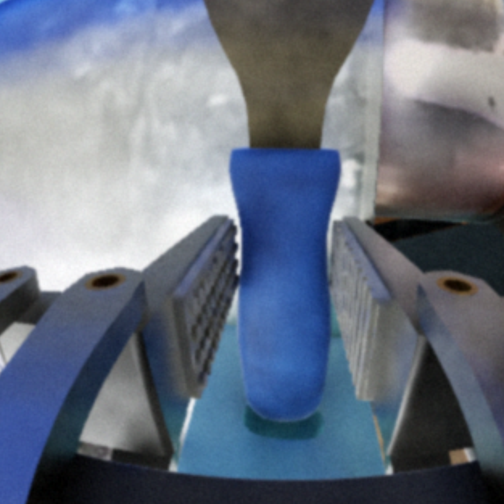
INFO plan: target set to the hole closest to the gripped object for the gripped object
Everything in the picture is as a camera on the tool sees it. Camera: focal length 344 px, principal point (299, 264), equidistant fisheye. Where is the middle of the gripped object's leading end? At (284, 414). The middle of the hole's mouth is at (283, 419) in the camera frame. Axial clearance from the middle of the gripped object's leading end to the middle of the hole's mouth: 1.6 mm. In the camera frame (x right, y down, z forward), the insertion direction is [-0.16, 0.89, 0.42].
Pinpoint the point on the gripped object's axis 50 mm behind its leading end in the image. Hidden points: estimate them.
(283, 318)

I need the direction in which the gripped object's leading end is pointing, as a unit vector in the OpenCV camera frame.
[-0.02, 0.90, 0.44]

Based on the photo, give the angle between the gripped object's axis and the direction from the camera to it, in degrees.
39.1 degrees

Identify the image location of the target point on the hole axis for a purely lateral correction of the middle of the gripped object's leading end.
(284, 417)

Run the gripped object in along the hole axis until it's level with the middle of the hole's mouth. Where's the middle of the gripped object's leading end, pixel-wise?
(284, 416)

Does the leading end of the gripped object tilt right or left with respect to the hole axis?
right

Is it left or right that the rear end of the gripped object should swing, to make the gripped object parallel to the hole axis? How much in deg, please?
right, 7.9 degrees

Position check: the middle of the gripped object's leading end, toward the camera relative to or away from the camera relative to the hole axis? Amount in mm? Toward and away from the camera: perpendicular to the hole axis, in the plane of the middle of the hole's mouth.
away, 1.9 mm

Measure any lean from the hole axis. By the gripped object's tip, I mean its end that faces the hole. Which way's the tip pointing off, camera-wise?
Away from the camera.

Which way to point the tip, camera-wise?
Toward the camera.
